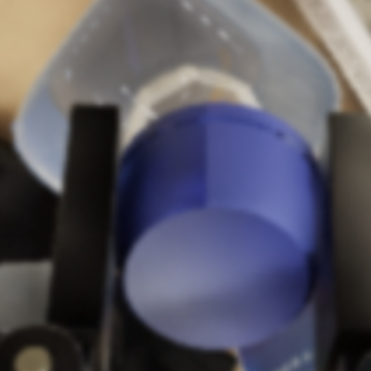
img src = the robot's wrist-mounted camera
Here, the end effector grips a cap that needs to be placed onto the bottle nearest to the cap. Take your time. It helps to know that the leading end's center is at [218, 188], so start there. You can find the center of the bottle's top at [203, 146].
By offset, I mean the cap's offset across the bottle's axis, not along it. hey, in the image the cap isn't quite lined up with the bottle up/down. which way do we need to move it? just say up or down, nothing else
up

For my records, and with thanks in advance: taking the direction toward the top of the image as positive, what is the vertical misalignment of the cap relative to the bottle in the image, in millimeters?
-2.8 mm

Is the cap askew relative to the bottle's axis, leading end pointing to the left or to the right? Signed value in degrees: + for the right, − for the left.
6.9

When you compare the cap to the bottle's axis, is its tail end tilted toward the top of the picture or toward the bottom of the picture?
Down

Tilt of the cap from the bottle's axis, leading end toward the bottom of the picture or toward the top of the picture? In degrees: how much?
25.7 degrees up

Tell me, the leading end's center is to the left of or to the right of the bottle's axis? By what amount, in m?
0.0005 m left

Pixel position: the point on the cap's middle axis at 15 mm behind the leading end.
[217, 250]

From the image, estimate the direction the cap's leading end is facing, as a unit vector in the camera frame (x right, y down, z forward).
[0.01, -0.55, 0.83]

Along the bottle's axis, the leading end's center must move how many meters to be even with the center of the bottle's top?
Can't tell exactly when looking along the axis: roughly 0.0110 to 0.0310 m. A look from the side would help.

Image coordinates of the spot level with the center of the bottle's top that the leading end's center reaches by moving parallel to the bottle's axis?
[200, 162]

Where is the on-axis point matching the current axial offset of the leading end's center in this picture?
[222, 170]
